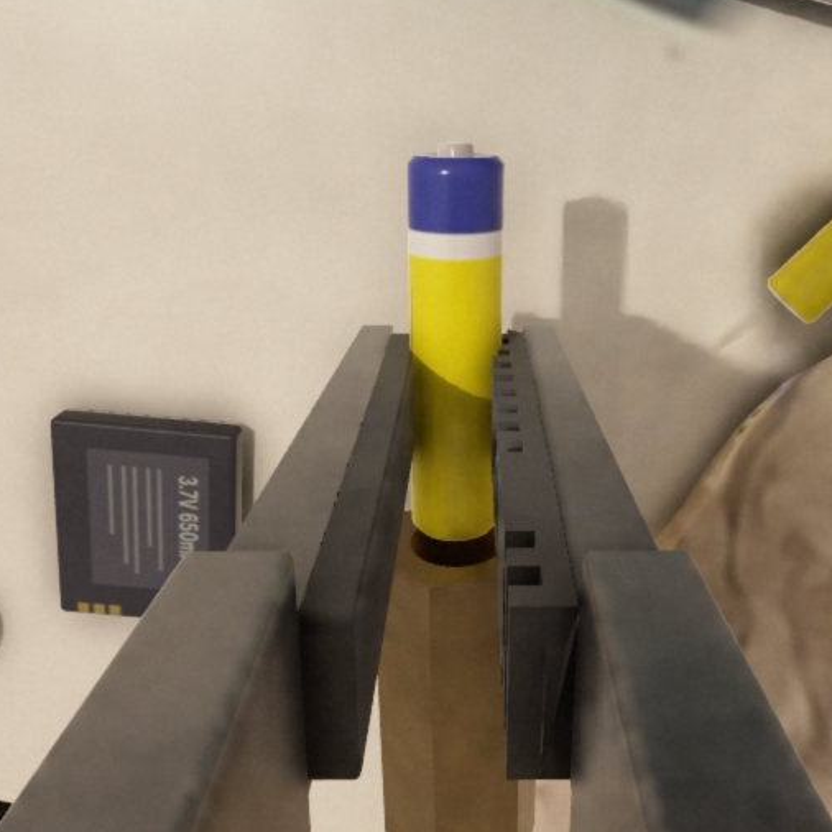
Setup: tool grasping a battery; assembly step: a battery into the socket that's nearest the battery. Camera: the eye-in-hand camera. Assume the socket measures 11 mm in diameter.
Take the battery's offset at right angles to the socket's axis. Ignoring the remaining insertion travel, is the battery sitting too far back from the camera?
Yes.
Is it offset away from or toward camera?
Away
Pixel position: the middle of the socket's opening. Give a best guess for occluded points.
(457, 540)
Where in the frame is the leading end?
(455, 523)
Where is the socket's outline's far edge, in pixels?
(457, 517)
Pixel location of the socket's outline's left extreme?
(410, 542)
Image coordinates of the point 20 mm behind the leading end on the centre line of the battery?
(455, 362)
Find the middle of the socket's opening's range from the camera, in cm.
9.9 cm
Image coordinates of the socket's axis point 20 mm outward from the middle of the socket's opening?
(454, 379)
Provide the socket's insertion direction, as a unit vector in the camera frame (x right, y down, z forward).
[0.00, 0.96, 0.28]
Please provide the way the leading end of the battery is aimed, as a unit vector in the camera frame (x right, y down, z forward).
[-0.01, 0.97, 0.26]
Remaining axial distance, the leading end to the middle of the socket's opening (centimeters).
0.12 cm
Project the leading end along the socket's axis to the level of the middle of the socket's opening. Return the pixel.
(455, 532)
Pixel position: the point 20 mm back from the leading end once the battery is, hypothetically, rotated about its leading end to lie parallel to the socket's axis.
(452, 363)
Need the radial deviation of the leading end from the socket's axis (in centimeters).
0.20
